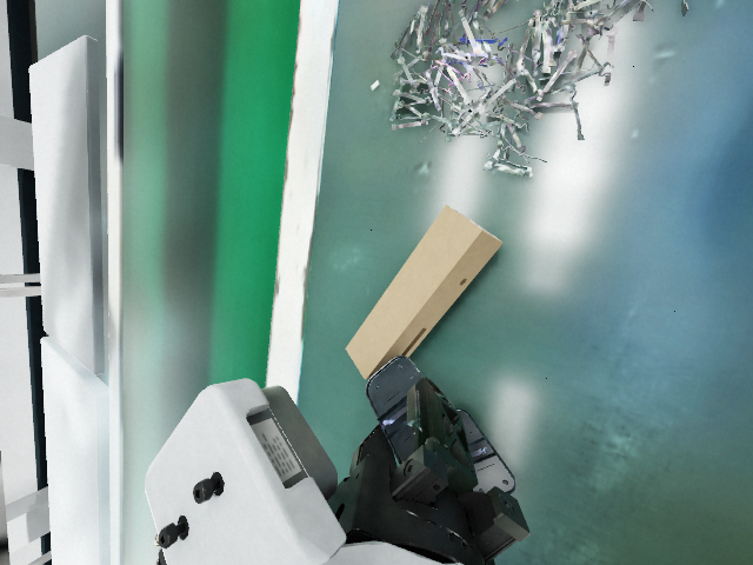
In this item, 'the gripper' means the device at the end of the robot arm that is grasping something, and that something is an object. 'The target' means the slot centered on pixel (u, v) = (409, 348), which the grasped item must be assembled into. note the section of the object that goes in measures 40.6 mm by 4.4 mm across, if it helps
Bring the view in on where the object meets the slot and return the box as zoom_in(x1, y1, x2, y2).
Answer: zoom_in(290, 280, 460, 450)
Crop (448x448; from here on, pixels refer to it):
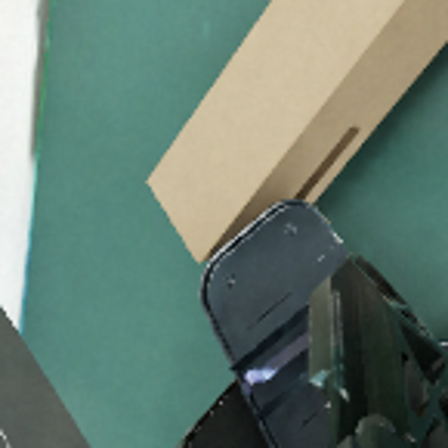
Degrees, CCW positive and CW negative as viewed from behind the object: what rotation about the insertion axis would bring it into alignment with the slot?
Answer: 24°
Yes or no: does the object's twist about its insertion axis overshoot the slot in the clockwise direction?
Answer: Yes
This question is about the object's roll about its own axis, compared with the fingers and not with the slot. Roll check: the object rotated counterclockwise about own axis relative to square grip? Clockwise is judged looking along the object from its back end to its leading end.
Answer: No
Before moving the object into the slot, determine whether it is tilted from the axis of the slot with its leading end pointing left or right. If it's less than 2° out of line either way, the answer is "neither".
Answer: Right
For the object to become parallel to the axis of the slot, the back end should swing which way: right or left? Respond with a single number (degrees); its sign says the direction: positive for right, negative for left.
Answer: 3
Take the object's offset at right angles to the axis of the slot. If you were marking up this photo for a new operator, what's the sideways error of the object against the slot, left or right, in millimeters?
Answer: Left, 24.0 mm
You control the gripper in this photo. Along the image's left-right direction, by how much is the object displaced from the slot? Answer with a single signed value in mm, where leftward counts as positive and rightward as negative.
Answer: +24.0 mm
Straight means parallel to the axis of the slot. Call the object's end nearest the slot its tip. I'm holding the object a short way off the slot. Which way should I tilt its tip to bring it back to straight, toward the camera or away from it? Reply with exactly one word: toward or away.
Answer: toward
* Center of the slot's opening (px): [314, 180]
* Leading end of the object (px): [245, 232]
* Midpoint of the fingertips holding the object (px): [302, 321]
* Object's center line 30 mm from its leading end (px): [300, 326]
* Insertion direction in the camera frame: [-0.53, -0.63, 0.57]
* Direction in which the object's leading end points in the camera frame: [-0.44, -0.56, 0.70]
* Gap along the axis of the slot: 1.8 mm
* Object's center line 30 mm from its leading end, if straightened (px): [310, 327]
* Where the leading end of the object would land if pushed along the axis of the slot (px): [242, 226]
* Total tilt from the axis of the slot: 10°
